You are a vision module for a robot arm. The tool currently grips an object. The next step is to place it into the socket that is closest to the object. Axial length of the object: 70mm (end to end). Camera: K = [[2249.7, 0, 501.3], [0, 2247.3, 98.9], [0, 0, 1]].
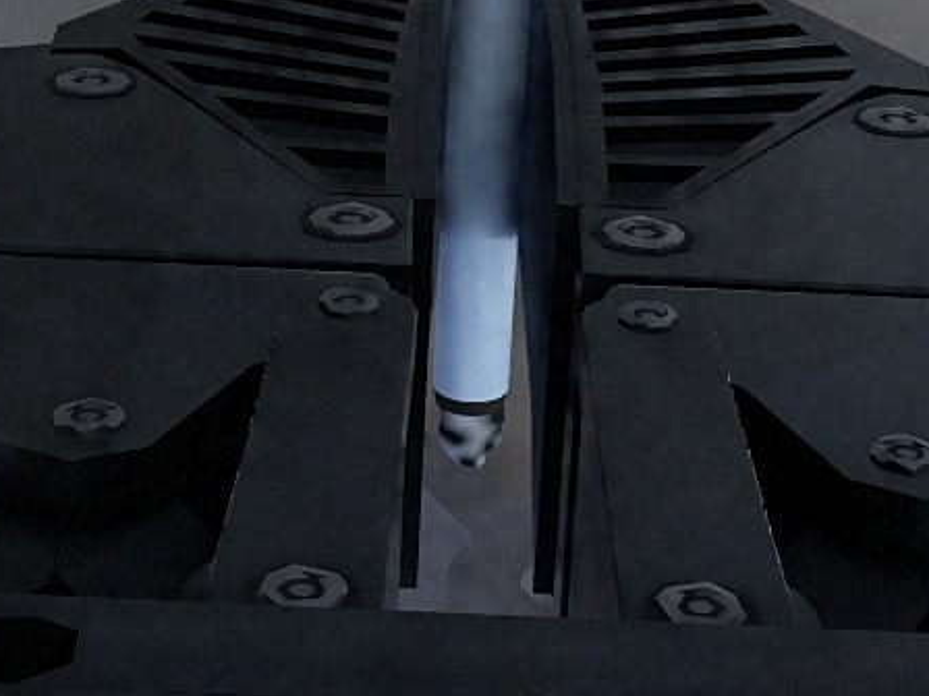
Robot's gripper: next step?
Swing the object's tail end 4° away from the camera, pivoting on its leading end. Move the object 10.6 mm right and 11.7 mm towards the camera. Then push it straight in.
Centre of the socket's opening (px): (583, 583)
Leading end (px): (466, 461)
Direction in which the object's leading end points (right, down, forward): [-0.05, 0.95, 0.31]
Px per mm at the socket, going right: 12.0
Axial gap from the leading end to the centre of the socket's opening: 5.3 mm
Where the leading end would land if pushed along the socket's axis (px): (463, 517)
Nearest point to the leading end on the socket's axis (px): (587, 524)
